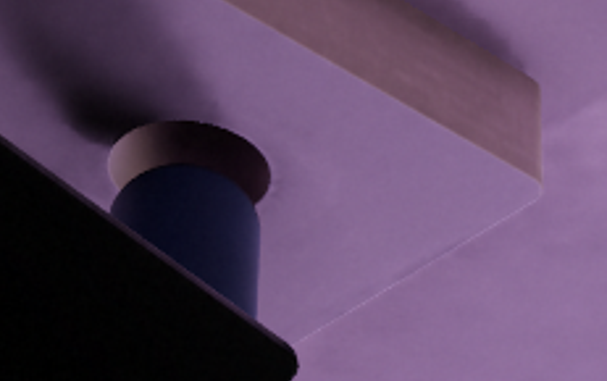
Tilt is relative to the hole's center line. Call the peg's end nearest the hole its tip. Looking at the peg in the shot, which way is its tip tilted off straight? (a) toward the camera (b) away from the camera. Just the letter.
b

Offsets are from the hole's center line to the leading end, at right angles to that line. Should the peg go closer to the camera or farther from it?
Farther

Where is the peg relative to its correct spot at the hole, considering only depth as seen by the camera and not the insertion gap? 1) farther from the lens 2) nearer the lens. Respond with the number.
2

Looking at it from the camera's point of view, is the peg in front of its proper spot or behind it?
front
